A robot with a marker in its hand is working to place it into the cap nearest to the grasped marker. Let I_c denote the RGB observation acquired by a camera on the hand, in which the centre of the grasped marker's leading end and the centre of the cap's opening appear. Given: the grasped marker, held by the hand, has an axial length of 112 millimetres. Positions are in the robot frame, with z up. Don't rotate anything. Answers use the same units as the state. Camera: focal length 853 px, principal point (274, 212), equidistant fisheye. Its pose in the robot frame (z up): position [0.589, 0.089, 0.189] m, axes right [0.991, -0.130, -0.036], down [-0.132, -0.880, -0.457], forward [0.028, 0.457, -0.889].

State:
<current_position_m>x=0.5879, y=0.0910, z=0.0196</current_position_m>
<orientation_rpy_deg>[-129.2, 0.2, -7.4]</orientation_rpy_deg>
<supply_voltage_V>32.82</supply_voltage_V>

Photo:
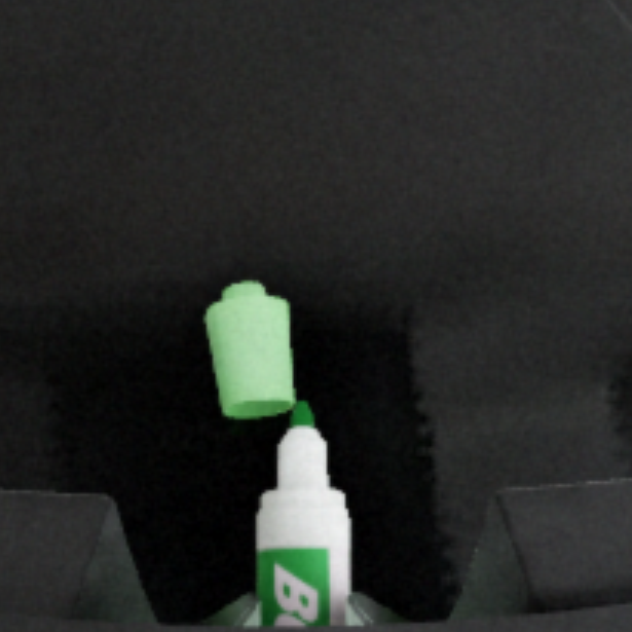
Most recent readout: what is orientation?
[-129.2, 0.2, -7.4]
